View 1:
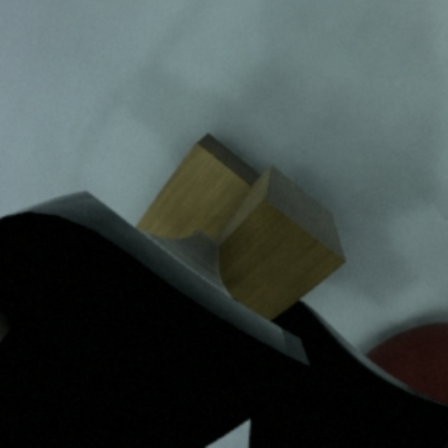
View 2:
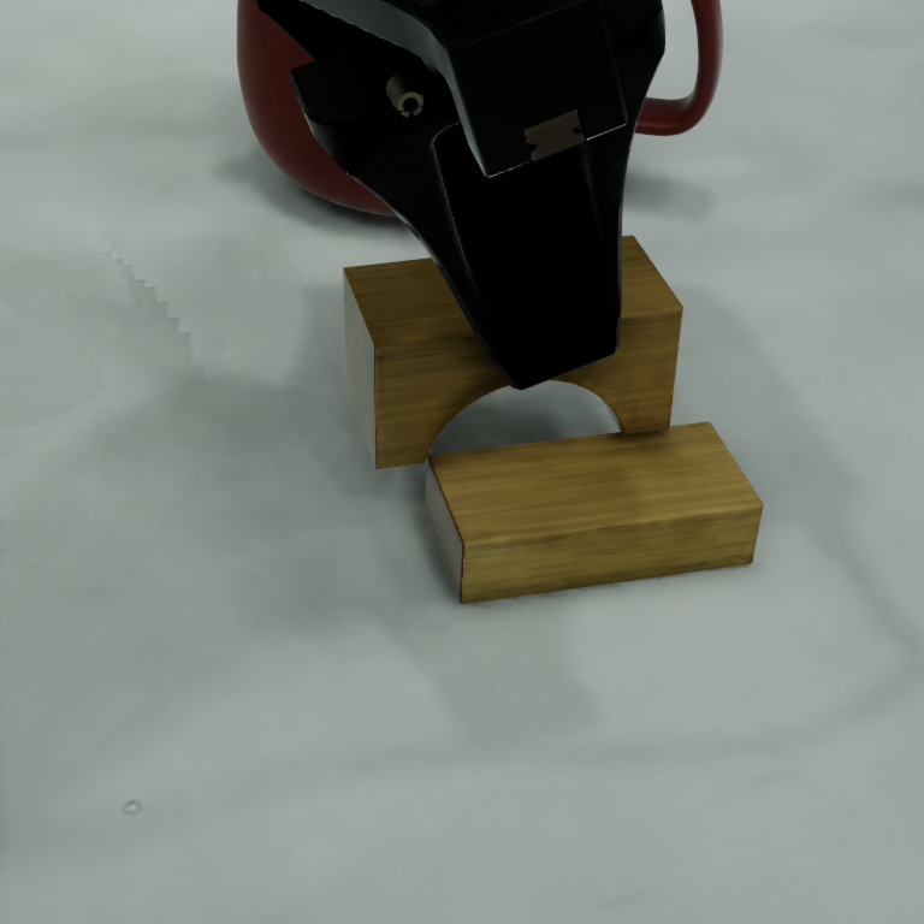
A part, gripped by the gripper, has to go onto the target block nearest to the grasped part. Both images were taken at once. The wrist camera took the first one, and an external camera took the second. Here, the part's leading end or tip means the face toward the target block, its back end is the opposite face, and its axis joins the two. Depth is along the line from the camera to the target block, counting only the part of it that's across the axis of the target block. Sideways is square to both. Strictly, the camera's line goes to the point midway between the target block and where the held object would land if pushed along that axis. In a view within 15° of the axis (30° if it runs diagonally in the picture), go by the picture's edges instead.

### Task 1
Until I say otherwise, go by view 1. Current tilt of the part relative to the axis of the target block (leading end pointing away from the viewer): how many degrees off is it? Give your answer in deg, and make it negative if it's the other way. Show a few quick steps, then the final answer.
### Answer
If it were straight, the part would be seen about 35° from end-on
It's seen about 34° from end-on
Its back end leans 35 - 34 = 1° toward the viewer, so its leading end points away from the viewer
So: 1
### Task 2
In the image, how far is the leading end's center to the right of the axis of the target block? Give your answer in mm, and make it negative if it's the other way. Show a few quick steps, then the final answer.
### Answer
Leading end at (250, 244), target block at (183, 221)
Gap along the axis ≈ 0.9 mm
Pushed straight on, it lands at (250, 243)
Its miss has a component of 70.4 px to the right
Scale that way ≈ 2.69 px/mm
Offset = 70.4 / 2.69 = 26.2 mm
So: 26.2
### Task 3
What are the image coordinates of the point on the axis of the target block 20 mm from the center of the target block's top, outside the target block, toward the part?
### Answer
(163, 251)
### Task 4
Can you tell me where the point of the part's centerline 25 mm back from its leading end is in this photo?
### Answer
(240, 289)
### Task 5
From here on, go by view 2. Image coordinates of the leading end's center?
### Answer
(505, 407)
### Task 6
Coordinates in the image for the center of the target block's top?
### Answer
(593, 478)
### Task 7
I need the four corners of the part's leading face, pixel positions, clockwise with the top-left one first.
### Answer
(345, 386), (621, 350), (670, 430), (376, 471)
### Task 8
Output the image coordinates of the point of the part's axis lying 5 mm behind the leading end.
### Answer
(506, 386)
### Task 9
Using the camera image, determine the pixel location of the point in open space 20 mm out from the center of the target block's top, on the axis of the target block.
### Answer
(604, 390)
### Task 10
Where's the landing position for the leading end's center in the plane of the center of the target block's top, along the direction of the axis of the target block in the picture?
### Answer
(505, 411)
